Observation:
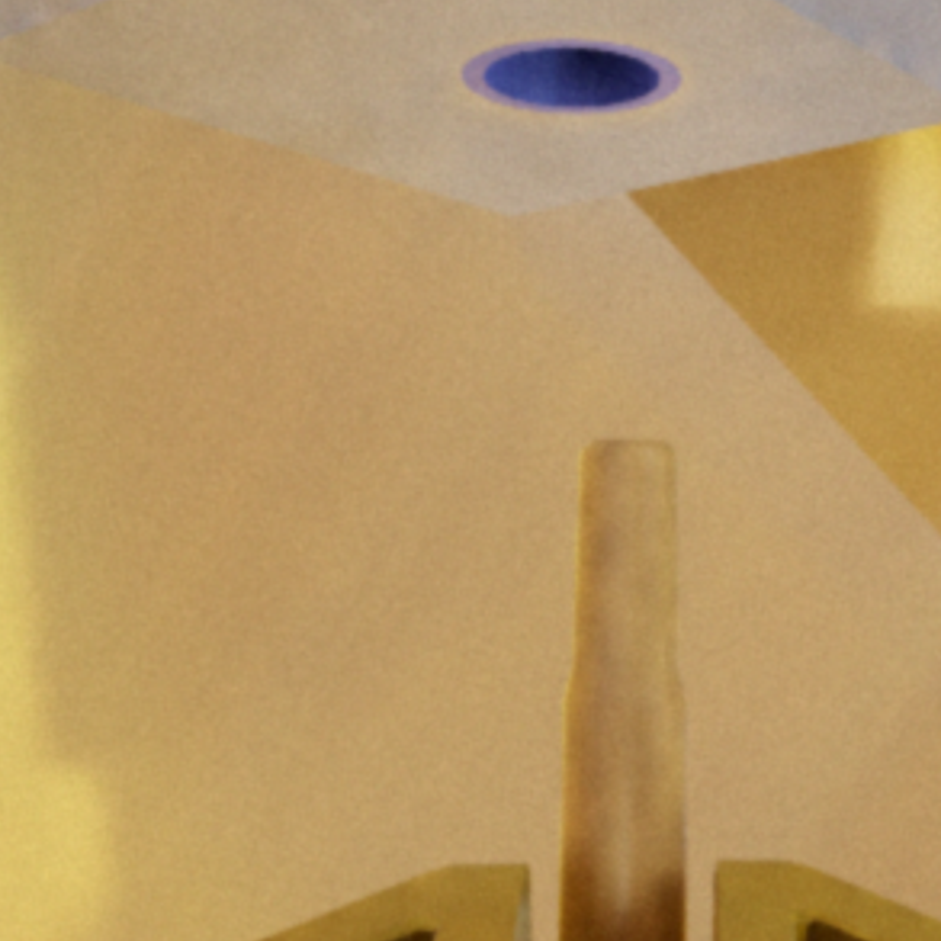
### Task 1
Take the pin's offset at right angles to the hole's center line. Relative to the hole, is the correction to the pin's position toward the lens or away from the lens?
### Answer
Toward the lens

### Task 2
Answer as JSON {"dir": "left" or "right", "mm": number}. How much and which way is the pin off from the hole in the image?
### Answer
{"dir": "right", "mm": 3.2}

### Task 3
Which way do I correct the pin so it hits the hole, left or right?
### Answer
left

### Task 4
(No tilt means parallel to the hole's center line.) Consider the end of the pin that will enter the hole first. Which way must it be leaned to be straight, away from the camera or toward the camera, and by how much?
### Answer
Away from the camera, 4.8°
